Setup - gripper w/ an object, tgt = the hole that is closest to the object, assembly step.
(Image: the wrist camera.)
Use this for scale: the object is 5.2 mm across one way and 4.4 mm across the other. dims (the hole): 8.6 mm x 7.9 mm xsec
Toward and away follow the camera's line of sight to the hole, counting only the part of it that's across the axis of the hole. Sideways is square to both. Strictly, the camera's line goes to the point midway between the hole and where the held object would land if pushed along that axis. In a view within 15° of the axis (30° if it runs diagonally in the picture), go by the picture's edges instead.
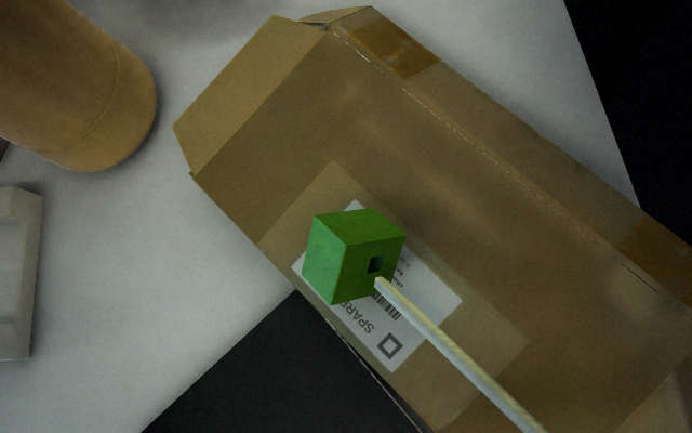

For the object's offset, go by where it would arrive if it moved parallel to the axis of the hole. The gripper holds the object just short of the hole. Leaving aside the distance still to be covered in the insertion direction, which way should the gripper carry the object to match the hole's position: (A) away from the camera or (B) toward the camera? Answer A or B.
A
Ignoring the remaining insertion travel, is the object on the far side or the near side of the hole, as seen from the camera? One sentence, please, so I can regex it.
It is on the near side.
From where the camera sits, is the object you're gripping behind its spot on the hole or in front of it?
In front
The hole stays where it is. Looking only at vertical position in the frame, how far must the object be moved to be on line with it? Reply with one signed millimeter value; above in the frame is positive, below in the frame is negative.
+4.7 mm
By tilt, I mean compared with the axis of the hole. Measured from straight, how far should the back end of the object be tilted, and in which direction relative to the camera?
7°, away from the camera
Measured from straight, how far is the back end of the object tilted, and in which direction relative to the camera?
7°, toward the camera
